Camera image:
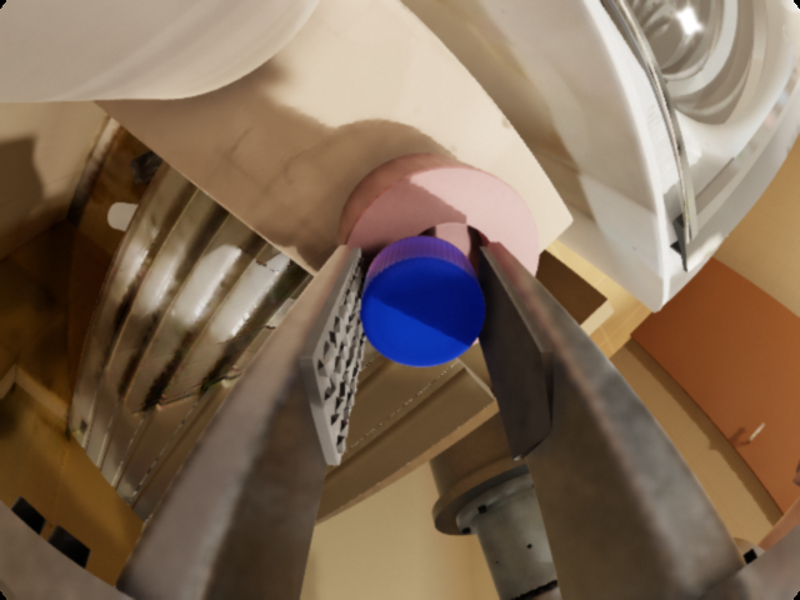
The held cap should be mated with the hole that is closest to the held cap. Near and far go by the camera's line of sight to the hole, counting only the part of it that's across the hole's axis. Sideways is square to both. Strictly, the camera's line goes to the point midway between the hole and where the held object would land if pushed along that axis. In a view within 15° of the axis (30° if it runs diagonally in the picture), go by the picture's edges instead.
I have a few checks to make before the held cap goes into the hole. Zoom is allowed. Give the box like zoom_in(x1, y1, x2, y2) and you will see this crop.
zoom_in(270, 110, 590, 430)
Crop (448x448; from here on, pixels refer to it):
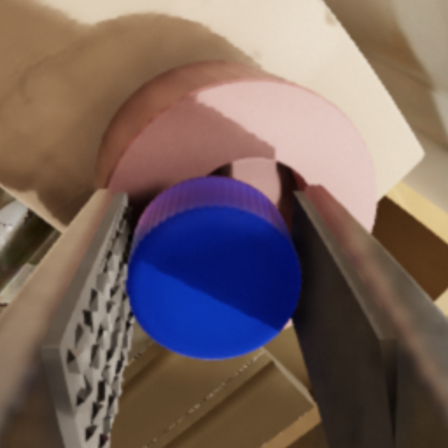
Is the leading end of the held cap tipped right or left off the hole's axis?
Right
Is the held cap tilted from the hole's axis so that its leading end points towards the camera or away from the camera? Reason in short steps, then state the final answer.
Leading end at [211, 250]
10 mm back along its center line: [212, 274]
If it were straight, that would be at [223, 275]
The difference has a component of 6.4 px towards the camera
At about 4.48 px/mm, that's 6.4 / 4.48 = 1.4 mm
Its back end leans asin(1.4 / 10) = 8° that way, so its leading end points away from the camera
Answer: Away
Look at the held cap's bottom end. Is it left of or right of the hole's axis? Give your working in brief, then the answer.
Leading end at [211, 250], hole at [249, 228]
Gap along the axis ≈ 6.3 mm
Pushed straight in, it lands at [204, 236]
Its miss has a component of 42.4 px left
Scale that way ≈ 4.66 px/mm
Offset = 42.4 / 4.66 = 9.1 mm
Answer: Left
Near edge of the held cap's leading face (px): [172, 184]
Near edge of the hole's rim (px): [215, 169]
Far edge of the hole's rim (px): [276, 279]
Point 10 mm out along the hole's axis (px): [264, 250]
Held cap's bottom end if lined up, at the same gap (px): [258, 241]
